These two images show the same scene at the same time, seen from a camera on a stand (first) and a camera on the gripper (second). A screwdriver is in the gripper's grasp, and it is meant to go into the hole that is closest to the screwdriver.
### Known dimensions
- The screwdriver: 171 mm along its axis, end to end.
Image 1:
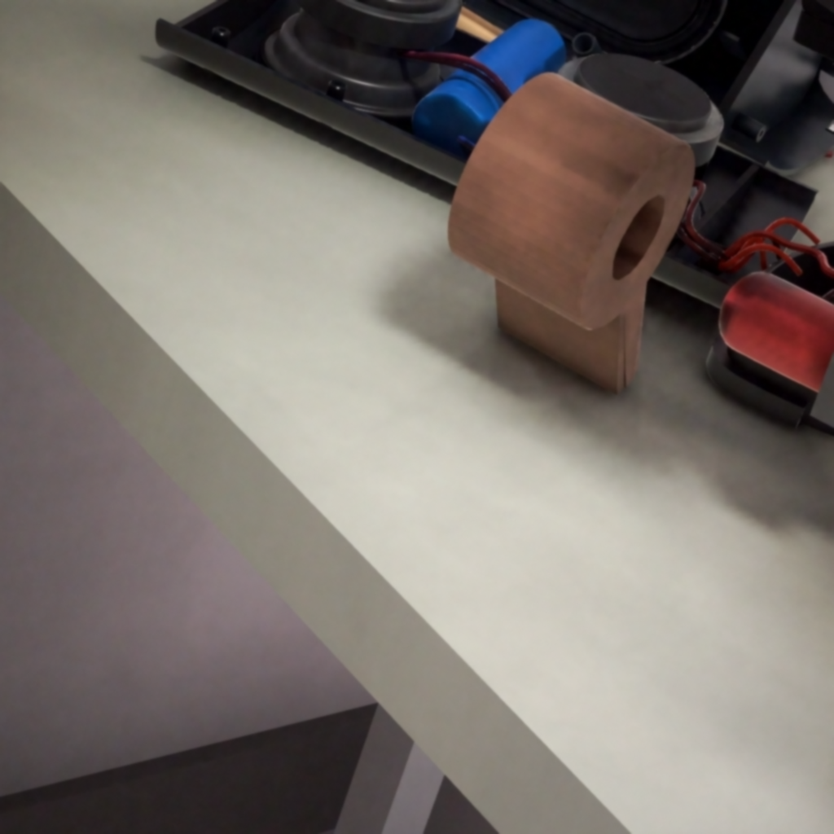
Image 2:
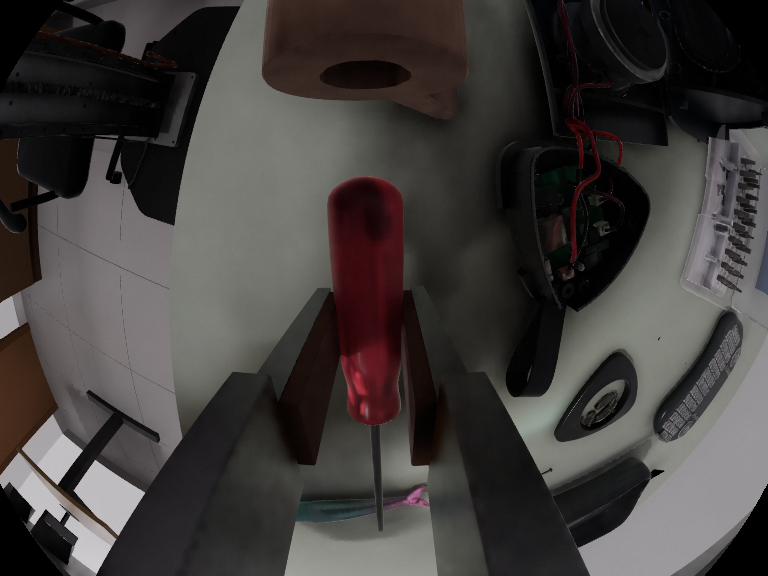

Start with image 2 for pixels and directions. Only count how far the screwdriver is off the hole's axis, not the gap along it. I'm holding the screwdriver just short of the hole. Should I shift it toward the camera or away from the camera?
I should shift it toward the camera.

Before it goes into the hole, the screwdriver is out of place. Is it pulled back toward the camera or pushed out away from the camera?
Pushed out

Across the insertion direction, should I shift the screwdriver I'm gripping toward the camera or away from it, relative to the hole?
I should shift it toward the camera.
